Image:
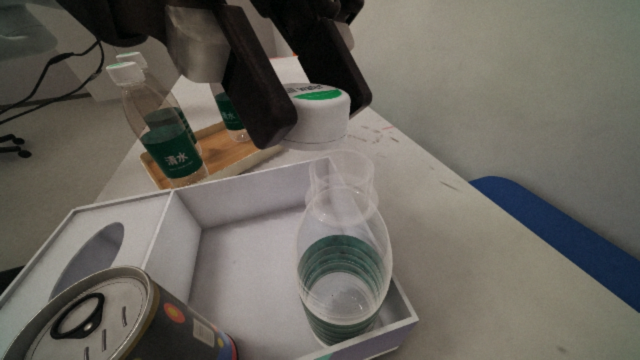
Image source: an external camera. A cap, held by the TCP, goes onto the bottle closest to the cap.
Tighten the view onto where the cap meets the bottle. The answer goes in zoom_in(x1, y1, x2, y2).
zoom_in(190, 20, 420, 250)
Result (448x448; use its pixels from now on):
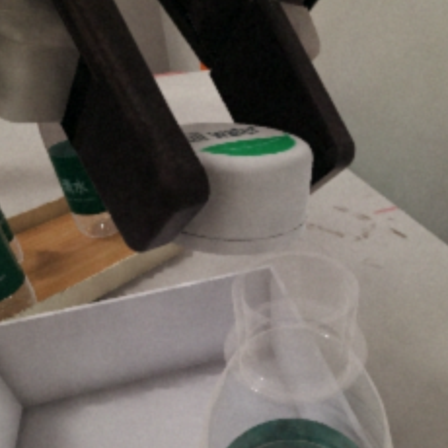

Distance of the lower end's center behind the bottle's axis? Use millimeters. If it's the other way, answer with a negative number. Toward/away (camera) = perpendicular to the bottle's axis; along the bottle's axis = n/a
13

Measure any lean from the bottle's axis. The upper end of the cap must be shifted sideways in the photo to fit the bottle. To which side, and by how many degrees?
Left, 8°

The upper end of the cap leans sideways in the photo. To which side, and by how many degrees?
Right, 8°

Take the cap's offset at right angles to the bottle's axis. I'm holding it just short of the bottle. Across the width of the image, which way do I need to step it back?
To the right.

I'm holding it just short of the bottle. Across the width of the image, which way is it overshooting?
To the left.

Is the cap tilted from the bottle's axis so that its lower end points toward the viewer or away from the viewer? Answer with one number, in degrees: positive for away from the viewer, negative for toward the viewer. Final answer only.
-6

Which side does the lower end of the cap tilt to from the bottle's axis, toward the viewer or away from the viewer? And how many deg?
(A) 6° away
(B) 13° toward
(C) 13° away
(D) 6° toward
D
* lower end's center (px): (228, 219)
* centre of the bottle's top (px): (294, 284)
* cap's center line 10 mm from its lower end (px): (230, 172)
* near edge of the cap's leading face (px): (226, 256)
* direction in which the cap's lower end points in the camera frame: [-0.07, 0.81, 0.58]
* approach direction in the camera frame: [0.06, 0.75, 0.66]
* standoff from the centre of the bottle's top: 8 mm
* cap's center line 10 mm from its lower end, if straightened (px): (223, 174)
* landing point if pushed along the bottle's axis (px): (232, 252)
